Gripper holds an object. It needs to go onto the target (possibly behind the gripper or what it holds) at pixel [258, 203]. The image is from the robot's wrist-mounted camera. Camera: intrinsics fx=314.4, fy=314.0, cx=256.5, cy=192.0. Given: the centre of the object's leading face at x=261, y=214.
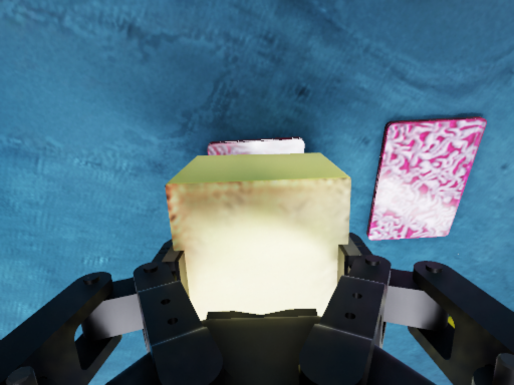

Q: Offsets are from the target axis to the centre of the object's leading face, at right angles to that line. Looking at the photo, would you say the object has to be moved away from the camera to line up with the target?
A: Yes
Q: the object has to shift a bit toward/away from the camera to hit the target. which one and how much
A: away, 4 mm
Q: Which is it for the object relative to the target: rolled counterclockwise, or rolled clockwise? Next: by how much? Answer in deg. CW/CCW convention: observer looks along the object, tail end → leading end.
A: Clockwise, 0.1°
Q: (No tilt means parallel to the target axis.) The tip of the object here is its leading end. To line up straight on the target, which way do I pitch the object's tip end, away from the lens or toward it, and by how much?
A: Toward the lens, 15.3°
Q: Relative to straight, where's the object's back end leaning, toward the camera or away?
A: It's leaning toward the camera.
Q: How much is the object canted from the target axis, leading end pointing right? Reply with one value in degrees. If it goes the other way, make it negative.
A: 0.6
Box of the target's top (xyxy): [206, 139, 305, 255]
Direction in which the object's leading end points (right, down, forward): [0.00, -0.28, 0.96]
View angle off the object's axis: 20.1°
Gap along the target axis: 18 mm
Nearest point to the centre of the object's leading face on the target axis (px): x=259, y=219
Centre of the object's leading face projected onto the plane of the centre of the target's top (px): x=260, y=198
